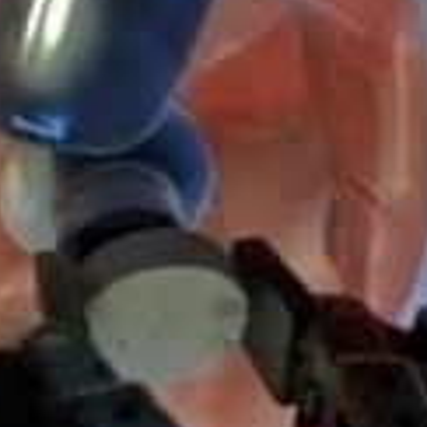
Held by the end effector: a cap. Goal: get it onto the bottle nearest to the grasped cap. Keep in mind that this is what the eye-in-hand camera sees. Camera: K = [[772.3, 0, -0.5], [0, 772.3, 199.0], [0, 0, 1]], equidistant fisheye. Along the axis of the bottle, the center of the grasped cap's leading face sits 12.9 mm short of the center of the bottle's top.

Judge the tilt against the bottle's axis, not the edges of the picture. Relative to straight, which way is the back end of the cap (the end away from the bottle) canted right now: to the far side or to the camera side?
Camera side

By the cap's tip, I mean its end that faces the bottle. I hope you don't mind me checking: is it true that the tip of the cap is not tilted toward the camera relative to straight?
Yes

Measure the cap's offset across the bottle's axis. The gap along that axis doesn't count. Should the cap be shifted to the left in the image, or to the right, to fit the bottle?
It should be shifted to the left.

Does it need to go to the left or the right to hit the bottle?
left
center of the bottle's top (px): [124, 257]
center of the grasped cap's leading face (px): [151, 295]
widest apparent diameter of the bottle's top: 132 px
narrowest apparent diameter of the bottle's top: 88 px
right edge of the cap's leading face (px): [236, 272]
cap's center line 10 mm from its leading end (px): [160, 328]
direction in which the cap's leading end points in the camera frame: [-0.04, -0.61, 0.79]
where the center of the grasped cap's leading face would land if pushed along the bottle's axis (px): [140, 254]
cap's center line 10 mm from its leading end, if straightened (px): [161, 330]
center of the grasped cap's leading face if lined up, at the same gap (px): [134, 298]
